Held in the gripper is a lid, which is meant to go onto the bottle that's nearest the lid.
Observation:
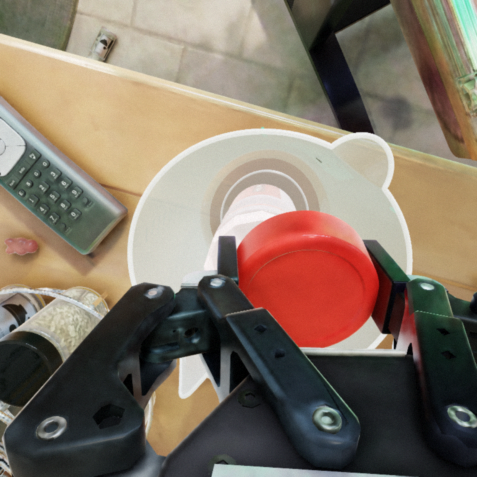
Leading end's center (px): (299, 269)
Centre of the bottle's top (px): (257, 270)
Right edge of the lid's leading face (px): (367, 262)
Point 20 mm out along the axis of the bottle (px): (257, 286)
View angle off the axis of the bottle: 19 deg
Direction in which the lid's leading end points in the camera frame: [0.01, -0.50, 0.86]
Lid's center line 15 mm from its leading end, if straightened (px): (302, 282)
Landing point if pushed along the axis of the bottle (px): (296, 260)
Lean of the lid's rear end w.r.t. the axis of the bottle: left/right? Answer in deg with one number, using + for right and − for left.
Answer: 1
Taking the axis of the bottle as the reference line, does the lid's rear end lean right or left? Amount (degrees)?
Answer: Right, 1 deg
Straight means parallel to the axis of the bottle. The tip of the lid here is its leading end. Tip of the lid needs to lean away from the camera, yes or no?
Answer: Yes
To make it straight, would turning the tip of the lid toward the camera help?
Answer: No
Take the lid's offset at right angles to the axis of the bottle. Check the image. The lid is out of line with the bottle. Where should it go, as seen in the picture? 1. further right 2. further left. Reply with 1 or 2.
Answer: 2
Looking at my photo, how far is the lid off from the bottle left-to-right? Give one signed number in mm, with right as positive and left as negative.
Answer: +17.5 mm
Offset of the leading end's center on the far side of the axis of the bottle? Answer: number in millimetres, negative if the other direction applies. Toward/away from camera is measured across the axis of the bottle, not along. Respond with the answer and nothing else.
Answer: -3.2
